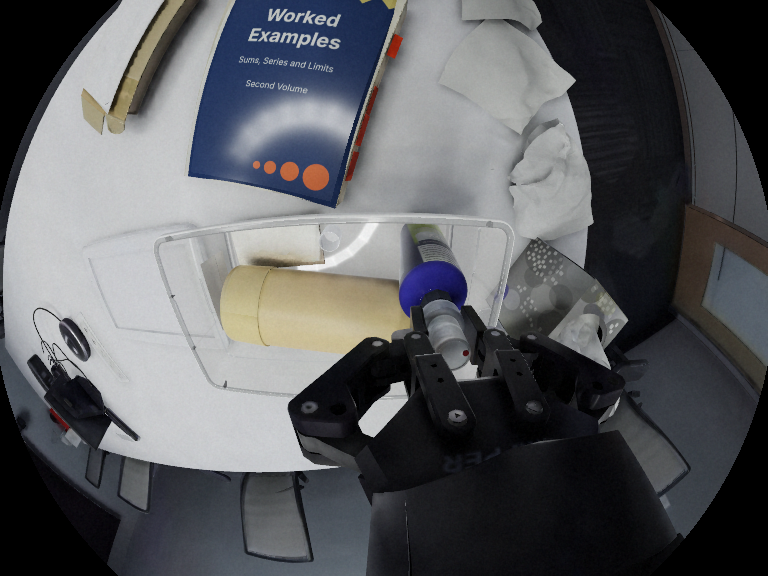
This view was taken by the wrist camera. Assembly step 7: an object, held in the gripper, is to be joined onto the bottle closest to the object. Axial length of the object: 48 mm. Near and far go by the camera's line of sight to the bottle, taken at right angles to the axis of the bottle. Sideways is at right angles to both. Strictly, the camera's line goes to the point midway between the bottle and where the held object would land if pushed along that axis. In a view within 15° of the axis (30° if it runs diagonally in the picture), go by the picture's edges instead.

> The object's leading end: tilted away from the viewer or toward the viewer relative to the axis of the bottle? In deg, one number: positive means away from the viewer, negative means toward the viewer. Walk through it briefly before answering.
If it were straight, the object would be seen about 38° from end-on
It's seen about 24° from end-on
Its tail end leans 38 - 24 = 14° toward the viewer, so its leading end points away from the viewer
Final answer: 14
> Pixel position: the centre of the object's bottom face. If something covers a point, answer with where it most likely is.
[439, 319]
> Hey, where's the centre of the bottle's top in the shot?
[439, 312]
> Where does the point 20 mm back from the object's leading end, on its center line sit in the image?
[445, 332]
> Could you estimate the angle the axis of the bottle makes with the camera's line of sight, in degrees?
36
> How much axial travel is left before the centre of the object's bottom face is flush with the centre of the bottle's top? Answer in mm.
4.7 mm
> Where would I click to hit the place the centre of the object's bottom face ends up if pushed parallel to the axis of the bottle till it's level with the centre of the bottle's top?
[438, 315]
